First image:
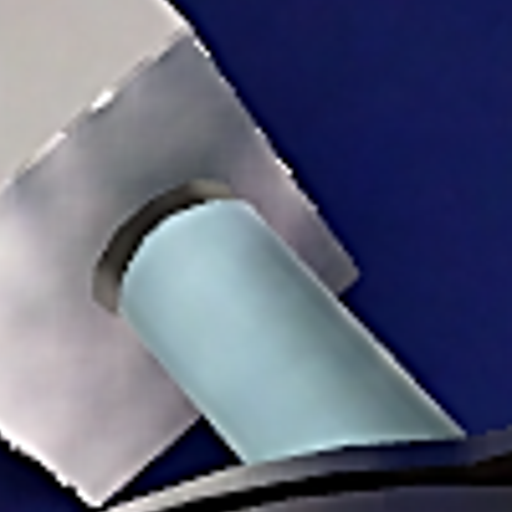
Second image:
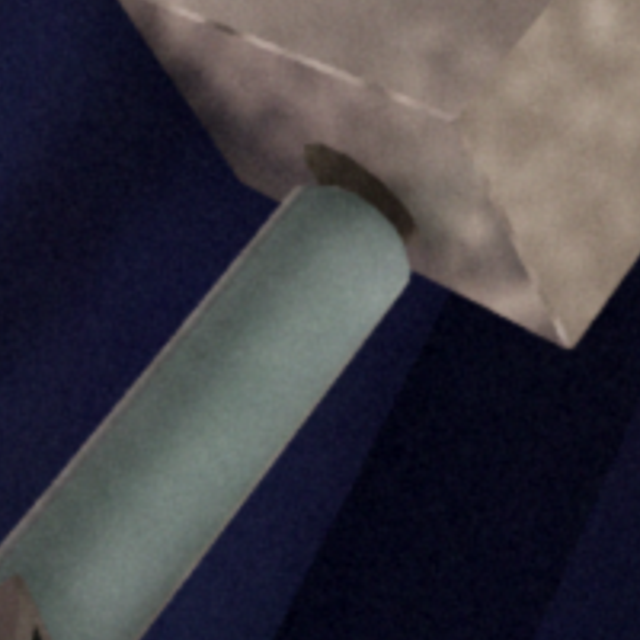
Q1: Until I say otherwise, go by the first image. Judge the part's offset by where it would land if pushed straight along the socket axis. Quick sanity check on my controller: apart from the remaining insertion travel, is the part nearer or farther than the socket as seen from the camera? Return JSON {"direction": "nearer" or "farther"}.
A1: {"direction": "nearer"}
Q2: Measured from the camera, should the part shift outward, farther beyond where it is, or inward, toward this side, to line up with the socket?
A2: Outward
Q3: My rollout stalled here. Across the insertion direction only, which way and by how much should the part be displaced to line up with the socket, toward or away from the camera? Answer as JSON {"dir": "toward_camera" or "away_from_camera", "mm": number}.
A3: {"dir": "away_from_camera", "mm": 2}
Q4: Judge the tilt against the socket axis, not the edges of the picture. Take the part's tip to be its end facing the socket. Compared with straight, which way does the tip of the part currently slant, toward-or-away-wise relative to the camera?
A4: Away from the camera
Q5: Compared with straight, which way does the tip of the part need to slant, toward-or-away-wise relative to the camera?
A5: Toward the camera
